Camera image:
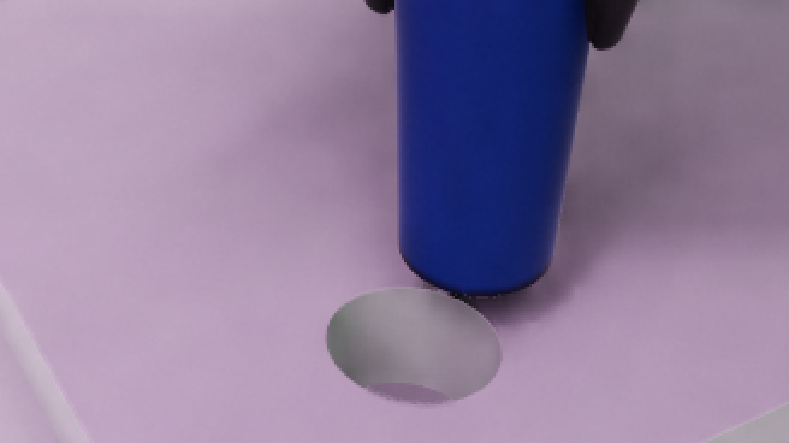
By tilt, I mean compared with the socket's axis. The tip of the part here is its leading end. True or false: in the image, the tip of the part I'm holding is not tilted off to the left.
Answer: True
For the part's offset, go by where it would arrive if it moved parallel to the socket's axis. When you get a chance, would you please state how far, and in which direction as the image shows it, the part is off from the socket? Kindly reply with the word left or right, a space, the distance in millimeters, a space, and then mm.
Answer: right 5 mm
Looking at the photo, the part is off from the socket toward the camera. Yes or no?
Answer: No
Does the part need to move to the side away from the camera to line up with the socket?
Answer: No
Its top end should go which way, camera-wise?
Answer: Away from the camera.
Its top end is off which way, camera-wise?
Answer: Toward the camera.
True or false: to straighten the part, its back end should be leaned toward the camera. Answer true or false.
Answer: false
